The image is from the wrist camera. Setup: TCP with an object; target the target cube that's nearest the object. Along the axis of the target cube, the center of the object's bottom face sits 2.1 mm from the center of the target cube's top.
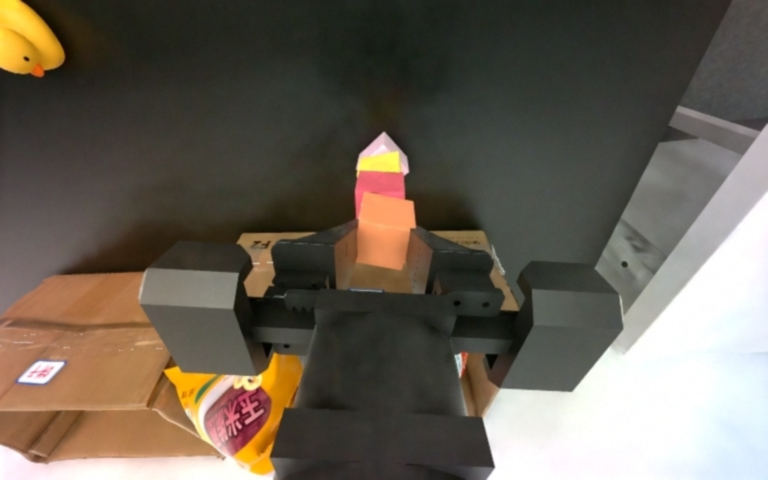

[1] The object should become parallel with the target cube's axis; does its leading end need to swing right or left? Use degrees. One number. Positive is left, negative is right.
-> 0

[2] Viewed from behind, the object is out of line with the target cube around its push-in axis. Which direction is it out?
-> Clockwise

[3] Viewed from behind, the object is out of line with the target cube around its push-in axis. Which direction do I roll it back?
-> Counterclockwise

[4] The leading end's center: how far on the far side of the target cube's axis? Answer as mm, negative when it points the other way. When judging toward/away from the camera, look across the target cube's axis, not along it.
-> -0.2

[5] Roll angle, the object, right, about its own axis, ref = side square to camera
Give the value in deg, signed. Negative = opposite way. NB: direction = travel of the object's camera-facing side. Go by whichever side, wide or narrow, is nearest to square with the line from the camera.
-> 11

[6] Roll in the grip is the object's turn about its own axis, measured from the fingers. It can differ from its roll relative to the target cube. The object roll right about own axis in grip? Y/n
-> yes

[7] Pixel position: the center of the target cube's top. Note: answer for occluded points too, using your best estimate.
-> [379, 214]

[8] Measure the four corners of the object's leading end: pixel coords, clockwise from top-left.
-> [364, 190], [413, 200], [400, 238], [356, 229]

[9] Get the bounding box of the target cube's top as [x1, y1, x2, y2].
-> [354, 191, 405, 234]

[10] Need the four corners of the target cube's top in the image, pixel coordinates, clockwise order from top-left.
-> [354, 191], [405, 193], [401, 234], [356, 233]

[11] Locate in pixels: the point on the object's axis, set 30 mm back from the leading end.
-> [382, 242]

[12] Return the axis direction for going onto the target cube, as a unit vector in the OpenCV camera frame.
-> [0.02, -0.63, 0.77]

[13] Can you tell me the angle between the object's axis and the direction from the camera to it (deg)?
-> 35°

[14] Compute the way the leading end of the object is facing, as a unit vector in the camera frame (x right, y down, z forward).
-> [0.03, -0.65, 0.76]

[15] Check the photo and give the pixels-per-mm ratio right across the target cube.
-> 1.4

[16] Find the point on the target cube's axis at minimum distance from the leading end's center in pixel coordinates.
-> [379, 215]

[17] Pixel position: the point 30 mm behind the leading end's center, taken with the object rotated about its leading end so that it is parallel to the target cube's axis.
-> [382, 242]

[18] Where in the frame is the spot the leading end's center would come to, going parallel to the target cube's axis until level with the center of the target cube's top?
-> [383, 214]

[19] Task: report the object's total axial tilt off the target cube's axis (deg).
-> 1°
